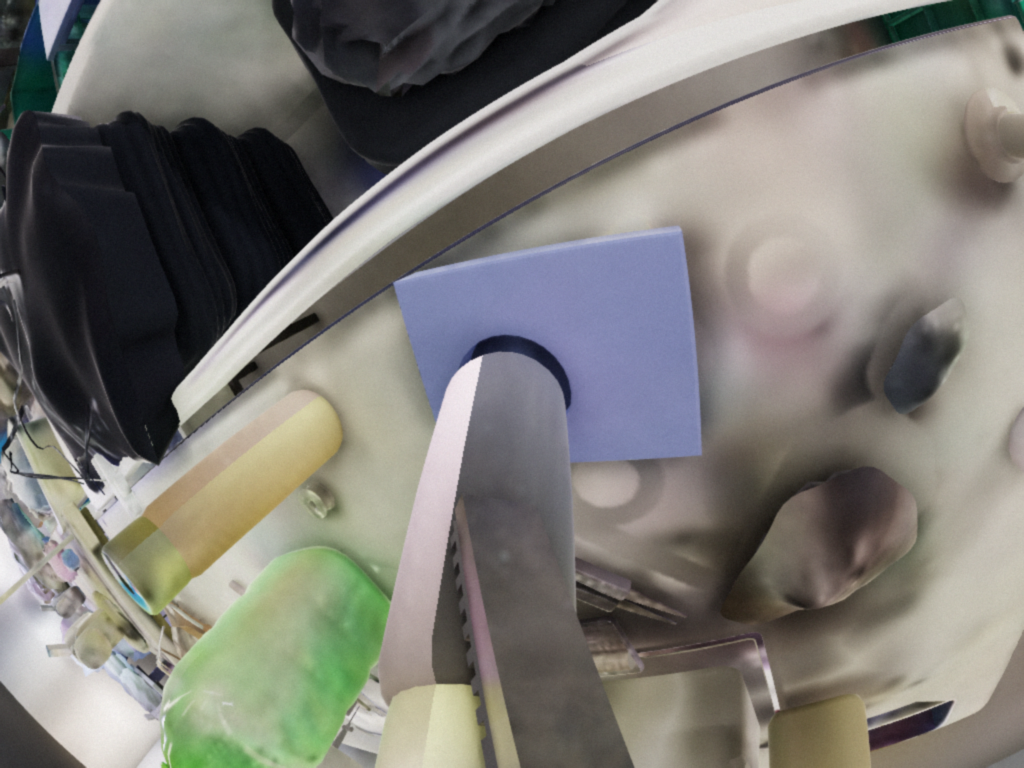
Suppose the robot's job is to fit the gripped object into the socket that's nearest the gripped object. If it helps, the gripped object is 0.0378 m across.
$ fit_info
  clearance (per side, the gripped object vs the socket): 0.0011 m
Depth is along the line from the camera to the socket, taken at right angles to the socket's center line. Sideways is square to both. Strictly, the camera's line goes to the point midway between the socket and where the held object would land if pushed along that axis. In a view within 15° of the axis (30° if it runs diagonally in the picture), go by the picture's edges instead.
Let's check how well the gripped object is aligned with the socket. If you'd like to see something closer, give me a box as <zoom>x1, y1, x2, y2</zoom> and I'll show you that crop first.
<zoom>90, 138, 720, 768</zoom>
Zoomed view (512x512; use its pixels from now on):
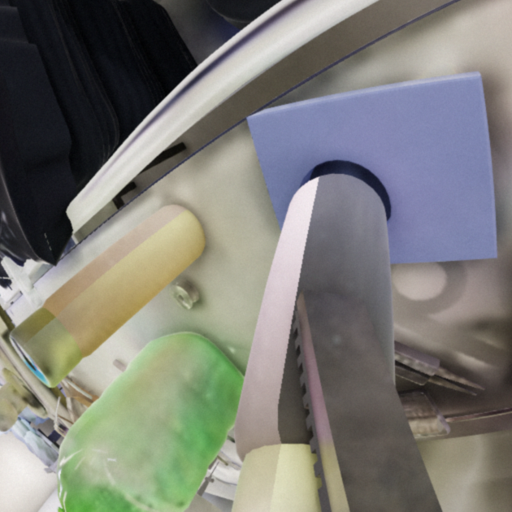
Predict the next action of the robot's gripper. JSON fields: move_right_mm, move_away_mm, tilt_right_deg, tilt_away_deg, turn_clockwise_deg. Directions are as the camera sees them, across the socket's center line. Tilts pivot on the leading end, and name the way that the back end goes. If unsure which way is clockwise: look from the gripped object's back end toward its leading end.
{"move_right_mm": -0.1, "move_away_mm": 0.0, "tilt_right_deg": -13, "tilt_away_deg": 8, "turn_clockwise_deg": 0}
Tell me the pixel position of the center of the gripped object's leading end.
(337, 215)
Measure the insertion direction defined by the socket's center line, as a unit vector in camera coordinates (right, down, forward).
[0.29, -0.41, 0.86]
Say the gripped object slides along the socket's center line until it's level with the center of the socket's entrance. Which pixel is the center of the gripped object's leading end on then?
(343, 206)
